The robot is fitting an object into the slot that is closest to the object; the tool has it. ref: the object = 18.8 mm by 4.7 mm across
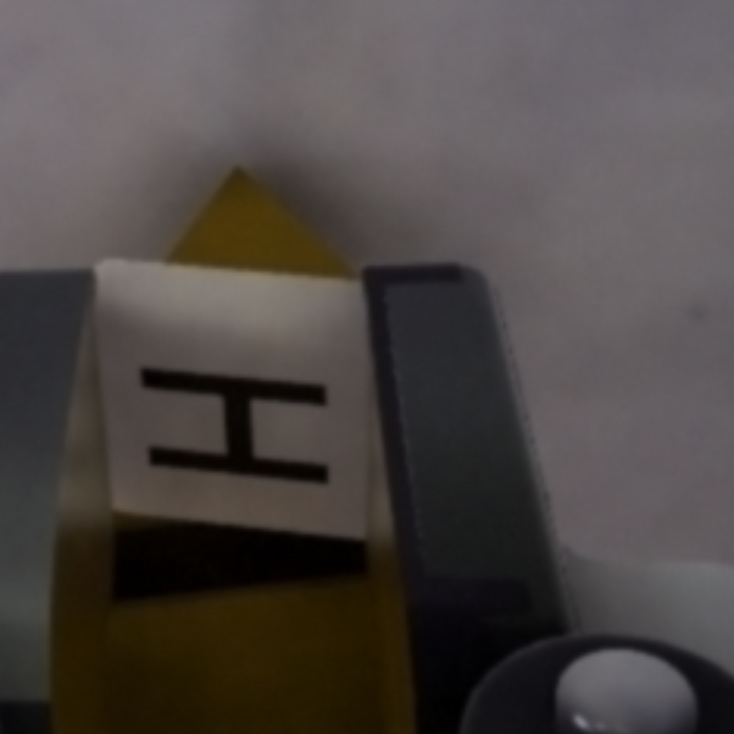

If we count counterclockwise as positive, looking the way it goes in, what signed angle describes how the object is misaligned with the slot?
-11.3°

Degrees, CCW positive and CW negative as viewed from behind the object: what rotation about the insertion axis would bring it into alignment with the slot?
11.3°

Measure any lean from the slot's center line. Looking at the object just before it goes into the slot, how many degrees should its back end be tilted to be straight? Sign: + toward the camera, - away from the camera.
-12.5°

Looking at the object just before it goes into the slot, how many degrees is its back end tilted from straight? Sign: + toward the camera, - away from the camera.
+12.5°

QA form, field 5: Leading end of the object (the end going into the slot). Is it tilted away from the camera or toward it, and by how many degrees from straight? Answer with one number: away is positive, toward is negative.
12.5°

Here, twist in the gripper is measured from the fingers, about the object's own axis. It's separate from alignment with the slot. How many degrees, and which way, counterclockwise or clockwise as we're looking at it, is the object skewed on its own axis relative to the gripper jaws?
9.7 degrees clockwise

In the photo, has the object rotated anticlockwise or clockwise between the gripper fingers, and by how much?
It has rotated 9.7° clockwise between the fingers.

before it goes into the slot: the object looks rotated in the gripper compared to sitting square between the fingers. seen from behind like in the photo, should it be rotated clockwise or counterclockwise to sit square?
counterclockwise

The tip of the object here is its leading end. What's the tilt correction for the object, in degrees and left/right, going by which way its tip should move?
4.8° right
